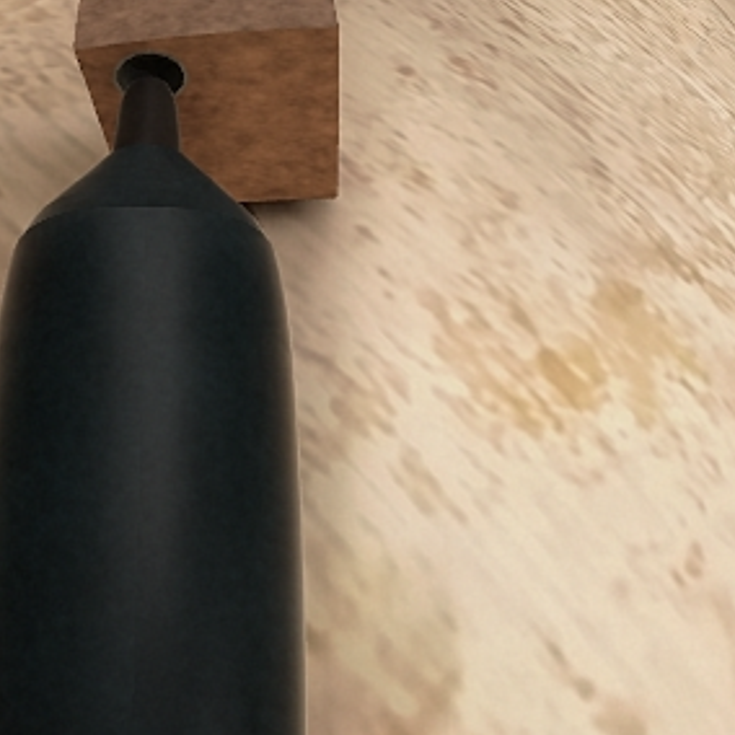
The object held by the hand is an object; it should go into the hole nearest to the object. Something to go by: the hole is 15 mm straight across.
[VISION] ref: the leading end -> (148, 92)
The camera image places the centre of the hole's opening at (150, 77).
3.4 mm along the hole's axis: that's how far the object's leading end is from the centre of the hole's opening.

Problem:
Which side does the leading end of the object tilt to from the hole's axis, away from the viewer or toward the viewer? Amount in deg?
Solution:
away, 4°
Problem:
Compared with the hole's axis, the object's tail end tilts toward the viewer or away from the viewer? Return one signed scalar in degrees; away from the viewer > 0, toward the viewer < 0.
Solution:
-4
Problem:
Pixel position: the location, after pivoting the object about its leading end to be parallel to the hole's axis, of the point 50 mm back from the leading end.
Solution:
(142, 268)
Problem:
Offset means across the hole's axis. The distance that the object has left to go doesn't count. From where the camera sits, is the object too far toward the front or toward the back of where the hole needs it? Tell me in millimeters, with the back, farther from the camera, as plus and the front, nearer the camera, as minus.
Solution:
+1.7 mm
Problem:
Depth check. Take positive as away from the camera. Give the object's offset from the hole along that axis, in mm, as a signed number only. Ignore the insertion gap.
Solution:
+1.7
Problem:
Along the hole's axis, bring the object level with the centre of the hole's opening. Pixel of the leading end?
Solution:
(149, 82)
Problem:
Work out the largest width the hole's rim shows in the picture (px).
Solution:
67 px
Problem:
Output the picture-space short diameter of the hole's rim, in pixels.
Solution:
46 px
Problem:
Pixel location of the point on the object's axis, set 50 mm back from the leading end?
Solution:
(143, 257)
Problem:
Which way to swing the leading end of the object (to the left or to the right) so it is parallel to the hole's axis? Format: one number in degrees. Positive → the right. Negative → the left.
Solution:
0
